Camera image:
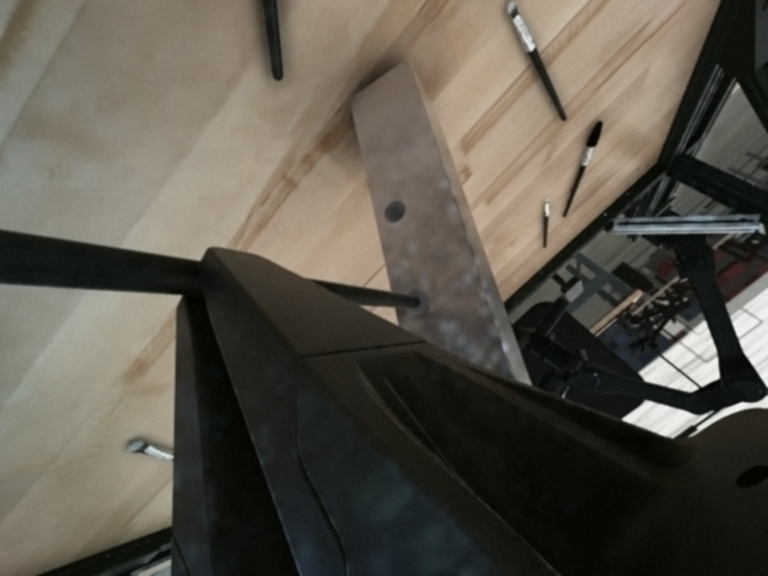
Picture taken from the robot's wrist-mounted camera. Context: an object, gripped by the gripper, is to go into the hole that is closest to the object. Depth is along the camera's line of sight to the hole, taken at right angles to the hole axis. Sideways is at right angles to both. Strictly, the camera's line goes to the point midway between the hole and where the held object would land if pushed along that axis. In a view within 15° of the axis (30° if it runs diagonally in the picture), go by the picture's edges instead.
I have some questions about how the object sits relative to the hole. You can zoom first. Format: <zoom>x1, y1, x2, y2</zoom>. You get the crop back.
<zoom>350, 250, 450, 350</zoom>
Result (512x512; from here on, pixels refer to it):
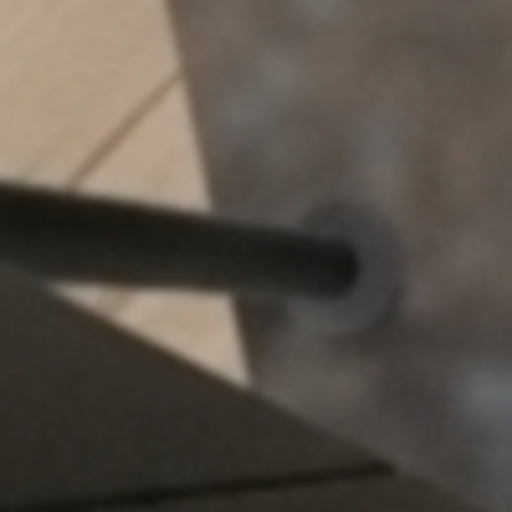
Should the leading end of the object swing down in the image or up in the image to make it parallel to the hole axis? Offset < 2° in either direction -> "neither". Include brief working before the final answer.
Leading end at (344, 268)
30 mm back along its center line: (95, 242)
If it were straight, that would be at (137, 163)
The difference has a component of 89.5 px down in the image
At about 17.4 px/mm, that's 89.5 / 17.4 = 5.1 mm
Its back end leans asin(5.1 / 30) = 10° that way, so its leading end points up in the image
Answer: down
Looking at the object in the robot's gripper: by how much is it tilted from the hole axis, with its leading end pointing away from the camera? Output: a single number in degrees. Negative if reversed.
-1
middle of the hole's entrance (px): (342, 264)
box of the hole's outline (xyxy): [279, 197, 407, 332]
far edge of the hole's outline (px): (287, 236)
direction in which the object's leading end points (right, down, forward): [0.56, 0.09, 0.82]
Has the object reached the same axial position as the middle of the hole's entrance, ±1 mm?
yes
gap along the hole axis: 0.6 mm
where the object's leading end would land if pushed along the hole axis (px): (347, 270)
